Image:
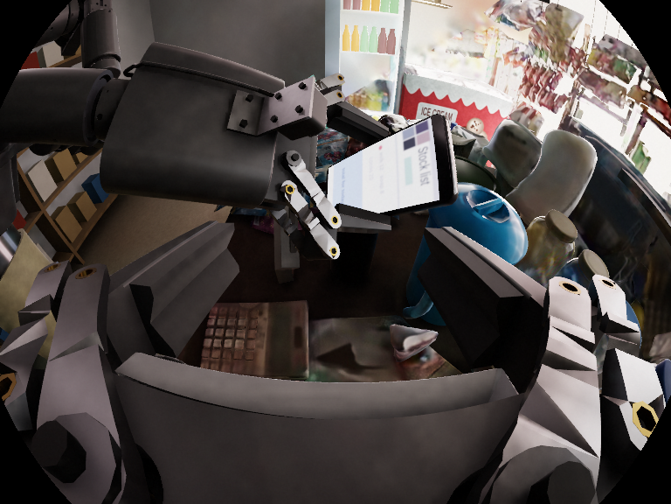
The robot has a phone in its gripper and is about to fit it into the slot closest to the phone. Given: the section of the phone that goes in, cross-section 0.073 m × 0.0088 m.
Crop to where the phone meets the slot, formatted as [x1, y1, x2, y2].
[250, 20, 520, 290]
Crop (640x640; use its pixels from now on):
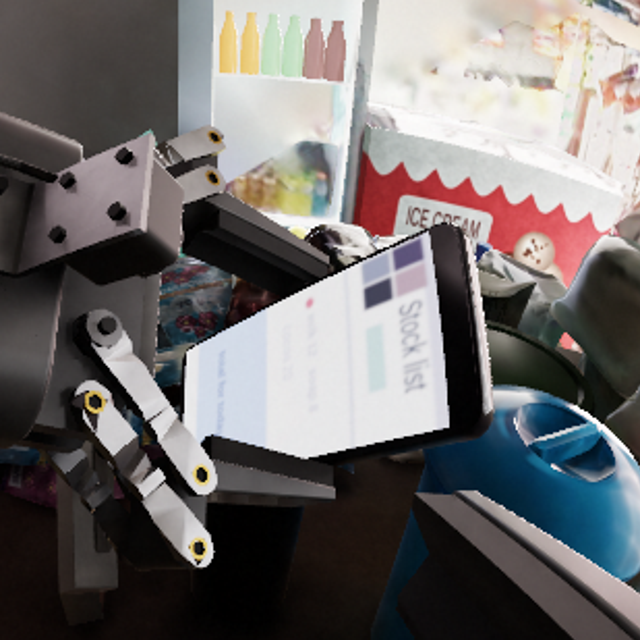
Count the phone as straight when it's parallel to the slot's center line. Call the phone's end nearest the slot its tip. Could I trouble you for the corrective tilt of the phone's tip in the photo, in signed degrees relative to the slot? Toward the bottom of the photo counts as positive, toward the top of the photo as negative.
+4°
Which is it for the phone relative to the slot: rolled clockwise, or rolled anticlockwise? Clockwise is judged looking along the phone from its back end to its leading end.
Clockwise
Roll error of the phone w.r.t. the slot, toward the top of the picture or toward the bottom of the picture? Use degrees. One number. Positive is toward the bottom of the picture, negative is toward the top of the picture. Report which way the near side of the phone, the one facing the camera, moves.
-3
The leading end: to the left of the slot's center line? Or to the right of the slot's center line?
Right
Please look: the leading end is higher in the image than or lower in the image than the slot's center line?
Higher
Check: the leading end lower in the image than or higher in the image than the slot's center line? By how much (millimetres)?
13.1 mm higher
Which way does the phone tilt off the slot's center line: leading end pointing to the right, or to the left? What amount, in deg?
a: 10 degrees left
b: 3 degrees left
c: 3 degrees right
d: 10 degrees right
a
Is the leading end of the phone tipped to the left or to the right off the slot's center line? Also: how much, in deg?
10 degrees left
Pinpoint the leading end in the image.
(184, 421)
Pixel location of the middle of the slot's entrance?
(101, 493)
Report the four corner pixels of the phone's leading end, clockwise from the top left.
(180, 356), (194, 360), (189, 490), (174, 488)
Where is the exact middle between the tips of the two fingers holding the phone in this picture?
(330, 384)
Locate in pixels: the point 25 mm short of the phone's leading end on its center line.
(216, 409)
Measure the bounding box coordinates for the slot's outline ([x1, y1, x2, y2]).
[91, 435, 111, 553]
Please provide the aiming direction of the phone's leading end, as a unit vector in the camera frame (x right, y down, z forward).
[-0.58, 0.05, 0.81]
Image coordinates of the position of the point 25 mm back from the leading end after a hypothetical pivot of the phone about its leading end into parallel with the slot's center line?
(207, 403)
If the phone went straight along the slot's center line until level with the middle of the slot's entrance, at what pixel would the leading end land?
(119, 474)
